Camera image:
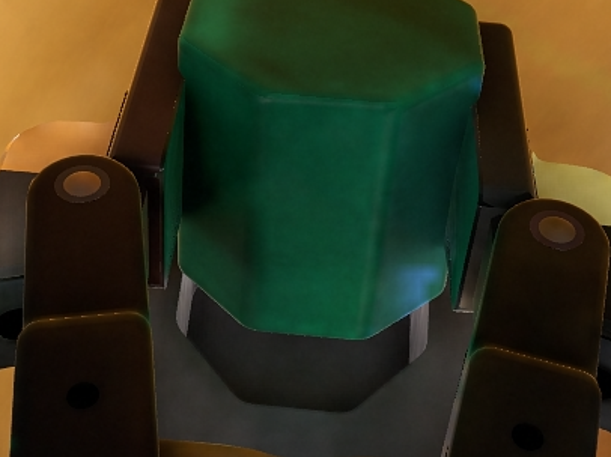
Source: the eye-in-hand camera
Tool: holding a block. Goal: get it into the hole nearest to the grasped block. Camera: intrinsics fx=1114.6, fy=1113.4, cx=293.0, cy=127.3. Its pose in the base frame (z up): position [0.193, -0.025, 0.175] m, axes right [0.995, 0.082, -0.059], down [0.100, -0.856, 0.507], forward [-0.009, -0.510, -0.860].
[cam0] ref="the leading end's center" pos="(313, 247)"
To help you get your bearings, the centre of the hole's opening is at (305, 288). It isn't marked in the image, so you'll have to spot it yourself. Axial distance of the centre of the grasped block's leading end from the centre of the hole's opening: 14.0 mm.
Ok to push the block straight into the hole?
No. Tilt the block's rear end 23° toward the viewer, pivoting on its leading end. Then slide it straight in.
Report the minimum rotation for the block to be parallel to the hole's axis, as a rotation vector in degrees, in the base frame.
[23, 0, -1]
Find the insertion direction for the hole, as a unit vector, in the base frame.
[0.00, -0.90, -0.44]
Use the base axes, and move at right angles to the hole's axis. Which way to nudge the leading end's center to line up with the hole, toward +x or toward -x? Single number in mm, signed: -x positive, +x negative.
0.3
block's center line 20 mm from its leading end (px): (323, 134)
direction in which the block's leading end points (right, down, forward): [-0.06, 0.83, 0.56]
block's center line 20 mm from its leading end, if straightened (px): (322, 177)
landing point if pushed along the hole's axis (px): (307, 288)
